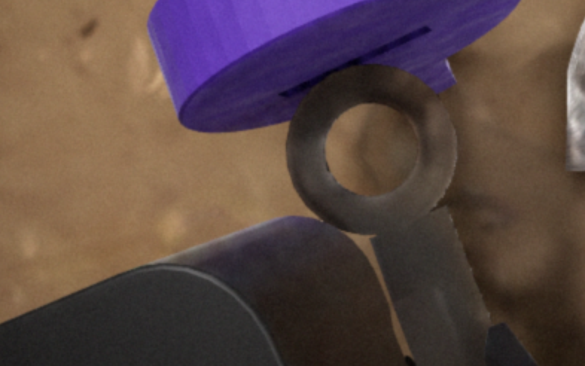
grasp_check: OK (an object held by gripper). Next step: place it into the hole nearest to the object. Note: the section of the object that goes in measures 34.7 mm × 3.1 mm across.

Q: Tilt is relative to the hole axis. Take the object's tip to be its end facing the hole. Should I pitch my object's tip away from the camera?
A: Yes.
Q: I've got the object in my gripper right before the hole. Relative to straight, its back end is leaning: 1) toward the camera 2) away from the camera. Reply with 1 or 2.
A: 2
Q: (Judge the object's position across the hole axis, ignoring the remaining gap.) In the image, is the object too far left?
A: Yes
